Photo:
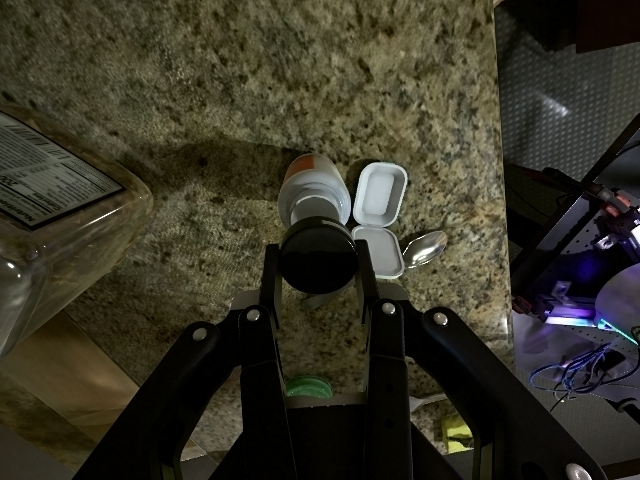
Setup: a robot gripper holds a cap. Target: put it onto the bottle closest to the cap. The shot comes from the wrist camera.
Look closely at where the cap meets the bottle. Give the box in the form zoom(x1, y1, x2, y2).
zoom(230, 140, 390, 300)
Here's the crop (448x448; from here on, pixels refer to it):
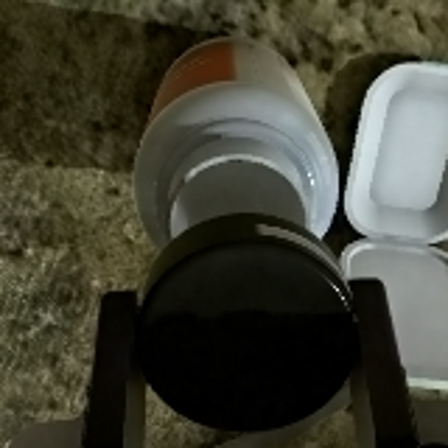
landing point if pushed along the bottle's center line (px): [242, 261]
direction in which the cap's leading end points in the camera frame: [-0.04, -0.46, 0.89]
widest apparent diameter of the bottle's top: 148 px
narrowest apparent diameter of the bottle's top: 135 px
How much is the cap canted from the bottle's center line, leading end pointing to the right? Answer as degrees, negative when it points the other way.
0
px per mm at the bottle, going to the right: 4.7
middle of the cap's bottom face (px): [245, 307]
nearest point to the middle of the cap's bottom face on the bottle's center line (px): [241, 268]
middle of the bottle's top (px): [238, 225]
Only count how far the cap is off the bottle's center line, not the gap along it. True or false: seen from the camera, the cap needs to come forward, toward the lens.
True
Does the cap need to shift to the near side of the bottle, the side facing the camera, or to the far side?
near
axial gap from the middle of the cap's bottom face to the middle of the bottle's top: 21.8 mm
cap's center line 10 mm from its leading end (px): [247, 334]
